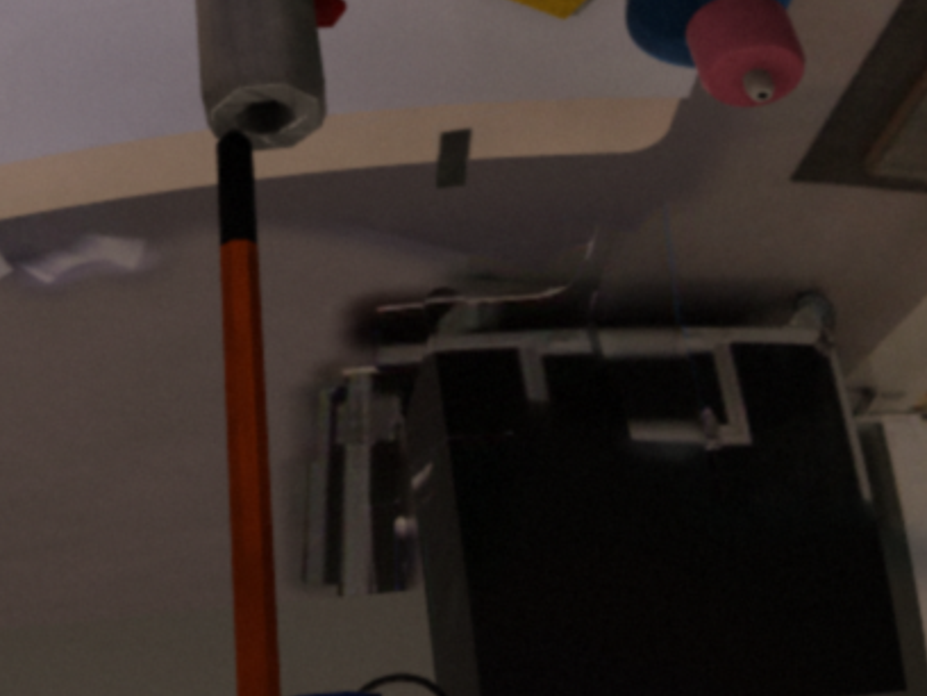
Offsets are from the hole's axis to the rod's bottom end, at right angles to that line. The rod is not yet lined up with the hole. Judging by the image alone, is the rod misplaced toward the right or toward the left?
Toward the left
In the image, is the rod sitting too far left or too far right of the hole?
Left
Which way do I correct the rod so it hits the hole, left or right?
right
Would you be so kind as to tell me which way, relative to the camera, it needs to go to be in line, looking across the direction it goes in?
Toward the camera
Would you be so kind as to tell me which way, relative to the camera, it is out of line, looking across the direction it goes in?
Away from the camera
